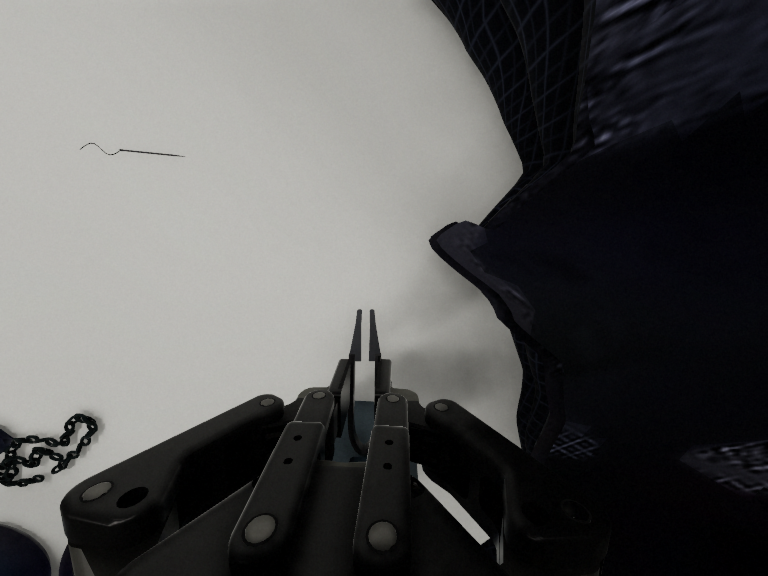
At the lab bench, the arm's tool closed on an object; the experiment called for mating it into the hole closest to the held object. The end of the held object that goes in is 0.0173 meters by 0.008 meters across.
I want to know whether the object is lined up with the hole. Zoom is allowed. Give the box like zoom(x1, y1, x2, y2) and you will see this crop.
zoom(260, 300, 480, 520)
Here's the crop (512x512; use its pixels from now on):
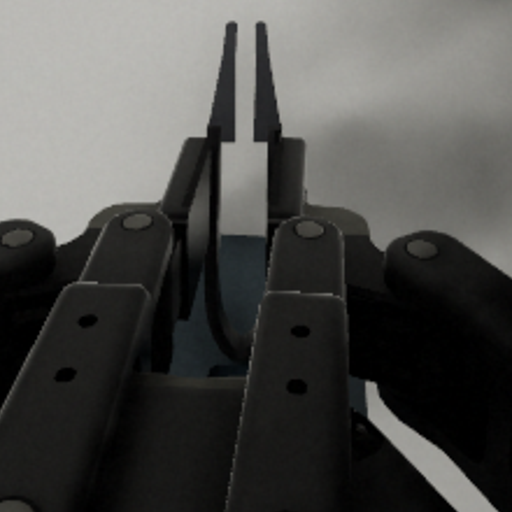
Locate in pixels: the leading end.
[241, 354]
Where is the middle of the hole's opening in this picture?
[255, 391]
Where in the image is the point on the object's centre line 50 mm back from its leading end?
[244, 139]
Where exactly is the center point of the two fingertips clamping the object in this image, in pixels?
[245, 177]
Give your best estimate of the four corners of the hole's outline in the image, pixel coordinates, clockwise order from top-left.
[209, 364], [305, 369], [305, 420], [199, 414]
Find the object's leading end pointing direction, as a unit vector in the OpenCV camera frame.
[-0.02, 1.00, 0.01]
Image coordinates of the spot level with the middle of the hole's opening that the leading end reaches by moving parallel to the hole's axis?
[240, 363]
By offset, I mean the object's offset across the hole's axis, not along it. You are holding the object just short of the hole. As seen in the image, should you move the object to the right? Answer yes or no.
Yes
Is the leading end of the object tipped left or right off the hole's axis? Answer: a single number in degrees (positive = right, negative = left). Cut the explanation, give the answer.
0.4
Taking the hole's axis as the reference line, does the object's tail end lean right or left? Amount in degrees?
Left, 0.4°
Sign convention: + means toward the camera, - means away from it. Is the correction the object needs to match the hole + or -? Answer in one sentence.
The correction is +.
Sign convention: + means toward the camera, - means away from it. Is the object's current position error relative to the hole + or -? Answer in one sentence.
The error is -.
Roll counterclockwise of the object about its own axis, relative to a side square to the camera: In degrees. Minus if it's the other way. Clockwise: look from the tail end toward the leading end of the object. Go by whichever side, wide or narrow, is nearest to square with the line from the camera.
-4.0
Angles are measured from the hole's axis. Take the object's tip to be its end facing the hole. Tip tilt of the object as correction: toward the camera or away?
As correction, the tip should be tilted 14.1° away from the camera.
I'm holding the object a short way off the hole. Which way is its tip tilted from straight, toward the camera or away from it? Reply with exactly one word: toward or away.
toward
